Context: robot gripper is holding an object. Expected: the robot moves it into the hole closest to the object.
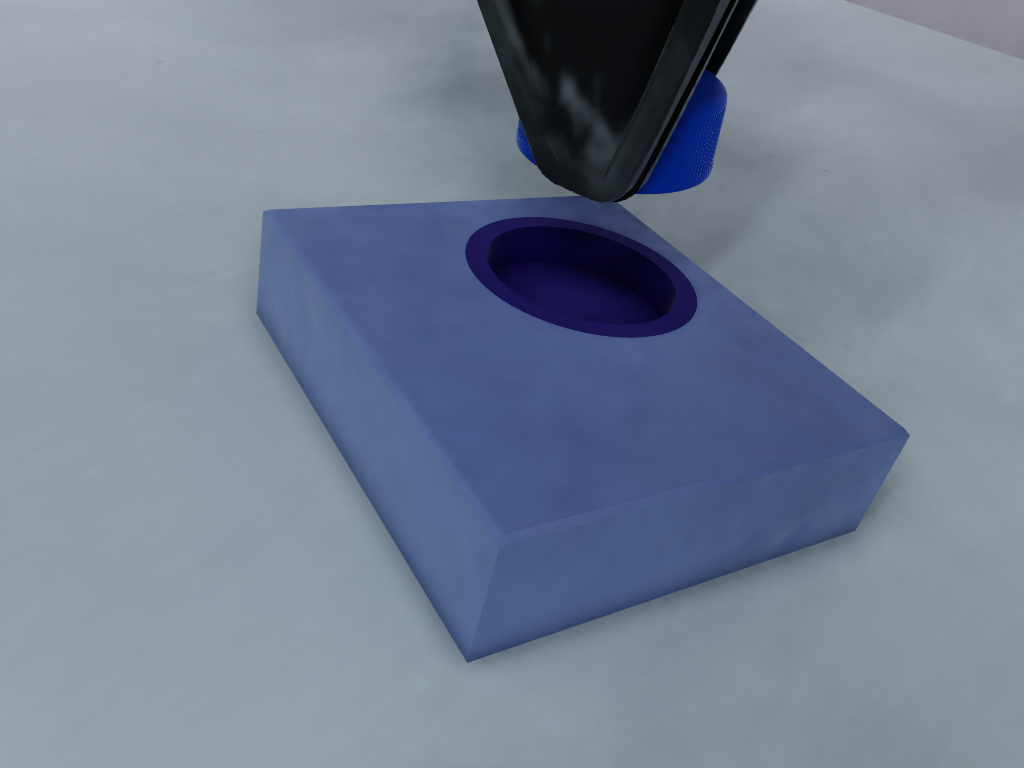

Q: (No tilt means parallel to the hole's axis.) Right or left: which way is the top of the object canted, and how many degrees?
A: Left, 5 degrees
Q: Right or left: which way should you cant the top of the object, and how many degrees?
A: Right, 5 degrees
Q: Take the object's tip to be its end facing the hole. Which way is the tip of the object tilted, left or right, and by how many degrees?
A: Right, 5 degrees
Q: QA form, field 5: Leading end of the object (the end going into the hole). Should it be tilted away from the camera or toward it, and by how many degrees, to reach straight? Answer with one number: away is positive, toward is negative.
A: -3°
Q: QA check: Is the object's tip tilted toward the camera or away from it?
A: The tip is tilted 3° away from the camera.
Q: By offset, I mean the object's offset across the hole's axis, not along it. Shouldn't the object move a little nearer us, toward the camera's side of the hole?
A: No
